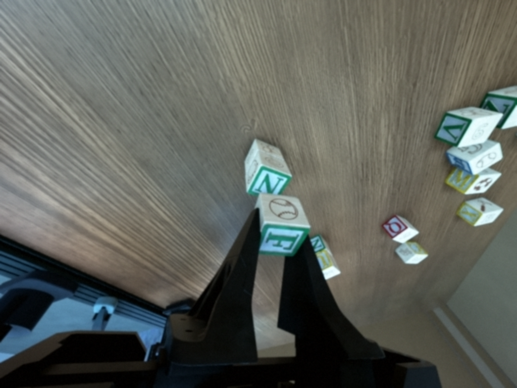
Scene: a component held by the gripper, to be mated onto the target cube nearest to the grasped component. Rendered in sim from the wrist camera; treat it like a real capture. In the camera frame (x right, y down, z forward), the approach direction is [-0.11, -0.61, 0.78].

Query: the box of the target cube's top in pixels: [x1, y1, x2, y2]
[246, 165, 292, 201]
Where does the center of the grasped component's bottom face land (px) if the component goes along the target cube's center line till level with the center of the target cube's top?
(268, 189)
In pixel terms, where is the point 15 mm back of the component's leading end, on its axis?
(276, 224)
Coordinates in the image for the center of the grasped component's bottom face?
(273, 209)
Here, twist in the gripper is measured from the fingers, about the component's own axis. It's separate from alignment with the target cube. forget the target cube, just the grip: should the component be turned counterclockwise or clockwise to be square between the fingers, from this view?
clockwise
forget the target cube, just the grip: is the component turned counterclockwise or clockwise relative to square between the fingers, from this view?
counterclockwise
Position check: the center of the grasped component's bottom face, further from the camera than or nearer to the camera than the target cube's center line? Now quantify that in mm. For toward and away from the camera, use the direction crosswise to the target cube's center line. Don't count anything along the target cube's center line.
5 mm further
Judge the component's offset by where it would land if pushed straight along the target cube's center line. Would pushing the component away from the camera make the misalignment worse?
Yes
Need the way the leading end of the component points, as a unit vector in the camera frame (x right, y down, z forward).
[-0.10, -0.62, 0.78]
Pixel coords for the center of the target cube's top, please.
(269, 185)
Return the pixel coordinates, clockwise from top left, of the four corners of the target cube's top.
(261, 165), (292, 177), (275, 201), (246, 193)
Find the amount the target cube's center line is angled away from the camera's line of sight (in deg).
37
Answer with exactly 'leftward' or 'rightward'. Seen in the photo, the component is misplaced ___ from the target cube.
leftward
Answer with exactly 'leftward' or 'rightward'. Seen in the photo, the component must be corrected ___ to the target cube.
rightward
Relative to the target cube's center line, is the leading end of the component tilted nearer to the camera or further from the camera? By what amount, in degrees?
0 deg
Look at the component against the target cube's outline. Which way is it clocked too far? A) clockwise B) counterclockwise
B
